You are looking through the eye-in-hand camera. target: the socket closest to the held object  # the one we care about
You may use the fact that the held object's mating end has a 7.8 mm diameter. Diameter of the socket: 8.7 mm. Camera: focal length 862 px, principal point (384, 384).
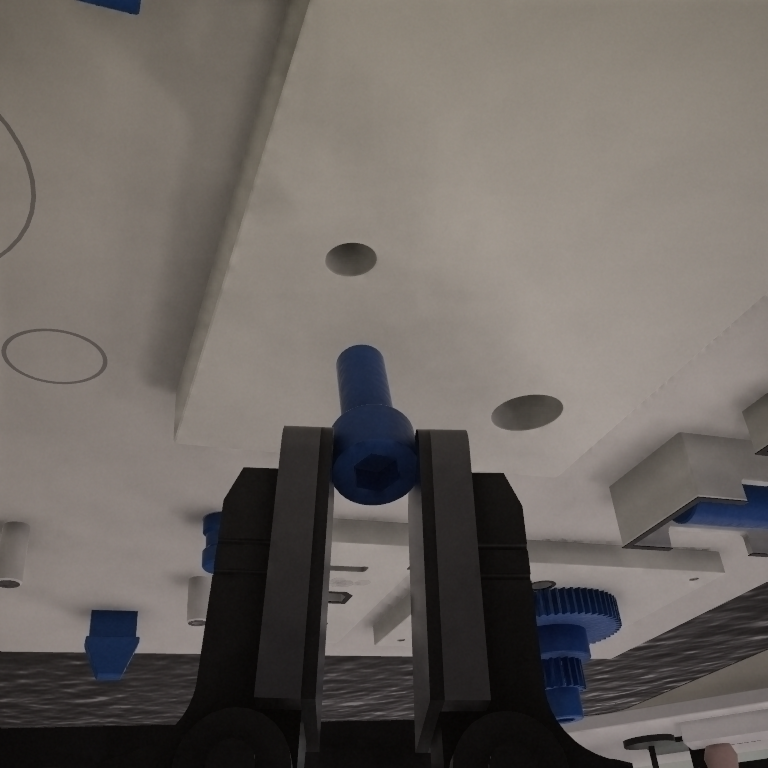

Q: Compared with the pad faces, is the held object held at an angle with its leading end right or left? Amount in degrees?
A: left, 5 degrees
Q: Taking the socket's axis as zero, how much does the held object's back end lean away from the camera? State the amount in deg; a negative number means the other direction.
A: -22
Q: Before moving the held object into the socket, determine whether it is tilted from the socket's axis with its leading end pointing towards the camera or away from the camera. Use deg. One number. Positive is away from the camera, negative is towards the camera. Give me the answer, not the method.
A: 22
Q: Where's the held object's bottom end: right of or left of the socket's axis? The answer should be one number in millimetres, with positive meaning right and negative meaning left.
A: 0.2
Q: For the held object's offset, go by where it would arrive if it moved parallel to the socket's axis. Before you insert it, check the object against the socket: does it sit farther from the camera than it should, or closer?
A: Closer
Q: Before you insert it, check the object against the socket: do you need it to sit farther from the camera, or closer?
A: Farther
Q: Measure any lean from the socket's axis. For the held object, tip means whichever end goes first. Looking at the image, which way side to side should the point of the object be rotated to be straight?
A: Right
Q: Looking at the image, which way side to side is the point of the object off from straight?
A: Left
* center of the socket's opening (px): (351, 260)
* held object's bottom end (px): (360, 363)
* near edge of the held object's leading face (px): (358, 342)
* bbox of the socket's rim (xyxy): [326, 244, 375, 276]
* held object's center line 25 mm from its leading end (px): (375, 465)
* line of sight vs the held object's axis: 34 degrees
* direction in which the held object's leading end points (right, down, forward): [-0.10, -0.58, 0.81]
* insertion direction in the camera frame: [-0.08, -0.85, 0.53]
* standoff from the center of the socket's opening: 22.8 mm
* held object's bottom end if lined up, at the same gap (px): (359, 368)
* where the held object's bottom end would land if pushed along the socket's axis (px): (351, 254)
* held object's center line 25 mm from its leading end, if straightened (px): (371, 506)
